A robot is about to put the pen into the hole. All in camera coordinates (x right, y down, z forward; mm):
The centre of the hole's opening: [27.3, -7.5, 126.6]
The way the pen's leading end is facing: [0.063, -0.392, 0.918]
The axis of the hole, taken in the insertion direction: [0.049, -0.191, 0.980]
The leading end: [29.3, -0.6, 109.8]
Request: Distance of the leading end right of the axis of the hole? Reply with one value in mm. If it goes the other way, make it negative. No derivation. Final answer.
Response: 3
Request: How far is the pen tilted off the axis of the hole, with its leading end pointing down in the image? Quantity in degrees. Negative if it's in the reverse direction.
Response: -12
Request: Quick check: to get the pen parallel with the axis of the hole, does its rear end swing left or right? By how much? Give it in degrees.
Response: Right, 1°
